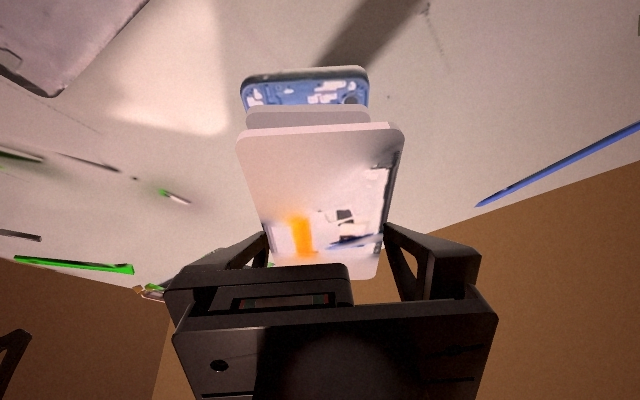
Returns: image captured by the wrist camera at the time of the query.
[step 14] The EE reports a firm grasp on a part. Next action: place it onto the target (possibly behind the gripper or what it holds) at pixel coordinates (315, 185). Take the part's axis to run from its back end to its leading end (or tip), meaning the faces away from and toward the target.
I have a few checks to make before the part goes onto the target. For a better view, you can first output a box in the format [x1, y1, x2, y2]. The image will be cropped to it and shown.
[80, 0, 450, 370]
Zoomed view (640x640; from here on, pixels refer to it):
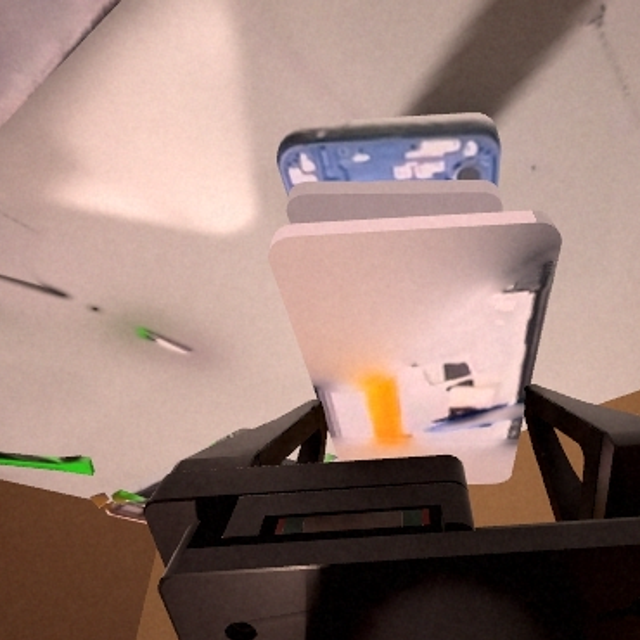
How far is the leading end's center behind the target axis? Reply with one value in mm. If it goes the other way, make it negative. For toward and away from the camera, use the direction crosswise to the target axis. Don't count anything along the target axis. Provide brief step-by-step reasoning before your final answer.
Leading end at (423, 386), target at (406, 321)
Gap along the axis ≈ 41.7 mm
Pushed straight on, it lands at (417, 302)
Its miss has a component of 17.4 px toward the viewer
Scale that way ≈ 1.38 px/mm
Offset = 17.4 / 1.38 = 12.6 mm
So: -12.6
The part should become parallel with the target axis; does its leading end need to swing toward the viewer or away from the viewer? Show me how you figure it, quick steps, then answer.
Leading end at (423, 386)
10 mm back along its center line: (424, 407)
If it were straight, that would be at (424, 409)
The difference has a component of 1.7 px toward the viewer
At about 1.21 px/mm, that's 1.7 / 1.21 = 1.4 mm
Its back end leans asin(1.4 / 10) = 8° that way, so its leading end points away from the viewer
So: toward
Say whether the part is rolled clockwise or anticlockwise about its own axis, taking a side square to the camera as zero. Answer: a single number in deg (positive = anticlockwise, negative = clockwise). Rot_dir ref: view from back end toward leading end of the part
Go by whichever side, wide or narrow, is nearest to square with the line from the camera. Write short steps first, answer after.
Across its leading end, its midline runs from (319, 393) to (526, 378)
Square to the camera, that would run from (320, 393) to (526, 378)
So it's rolled about 1° clockwise
So: -1
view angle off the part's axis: 53 degrees
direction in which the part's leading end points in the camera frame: [-0.05, -0.74, 0.67]
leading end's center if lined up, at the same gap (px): (410, 401)
